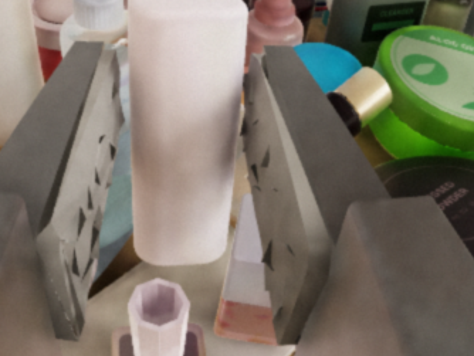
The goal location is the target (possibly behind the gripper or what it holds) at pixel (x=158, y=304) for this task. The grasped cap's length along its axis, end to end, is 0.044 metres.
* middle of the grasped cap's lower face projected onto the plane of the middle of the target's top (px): [174, 305]
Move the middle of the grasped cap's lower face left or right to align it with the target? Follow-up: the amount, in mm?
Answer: left, 3.7 mm
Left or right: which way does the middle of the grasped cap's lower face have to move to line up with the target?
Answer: left
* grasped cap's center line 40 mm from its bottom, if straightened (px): [186, 51]
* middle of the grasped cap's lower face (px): [178, 234]
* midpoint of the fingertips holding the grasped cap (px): [182, 94]
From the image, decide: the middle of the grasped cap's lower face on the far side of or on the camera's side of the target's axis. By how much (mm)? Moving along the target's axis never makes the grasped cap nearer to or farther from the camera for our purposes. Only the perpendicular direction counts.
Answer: camera's side, 0.3 mm
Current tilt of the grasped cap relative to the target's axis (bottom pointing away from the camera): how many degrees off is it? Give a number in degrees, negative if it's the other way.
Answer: -14
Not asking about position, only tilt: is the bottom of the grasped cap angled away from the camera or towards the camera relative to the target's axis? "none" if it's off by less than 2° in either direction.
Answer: towards
